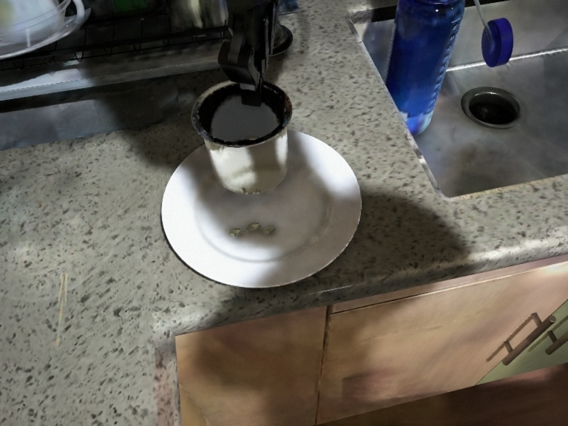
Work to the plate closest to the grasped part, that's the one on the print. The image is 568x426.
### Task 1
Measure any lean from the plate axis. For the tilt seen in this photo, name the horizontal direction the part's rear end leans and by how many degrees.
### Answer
Left, 1.6°
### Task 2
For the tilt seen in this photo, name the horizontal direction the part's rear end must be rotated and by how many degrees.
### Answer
Right, 1.6°
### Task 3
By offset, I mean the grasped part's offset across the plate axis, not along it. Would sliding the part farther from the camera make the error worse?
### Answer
Yes
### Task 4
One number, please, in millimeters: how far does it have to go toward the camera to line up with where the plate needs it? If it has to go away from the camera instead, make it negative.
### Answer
+33.0 mm
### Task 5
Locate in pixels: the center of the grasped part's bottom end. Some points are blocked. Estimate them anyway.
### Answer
(251,165)
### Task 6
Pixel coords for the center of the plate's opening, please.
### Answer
(259,197)
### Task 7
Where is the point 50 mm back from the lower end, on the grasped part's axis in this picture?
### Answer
(245,133)
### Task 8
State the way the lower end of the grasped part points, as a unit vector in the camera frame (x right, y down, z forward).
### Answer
[0.05, 0.58, 0.81]
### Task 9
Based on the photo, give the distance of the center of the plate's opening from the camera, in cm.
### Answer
52.3 cm
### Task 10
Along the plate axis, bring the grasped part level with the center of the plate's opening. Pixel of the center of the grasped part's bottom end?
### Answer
(252,175)
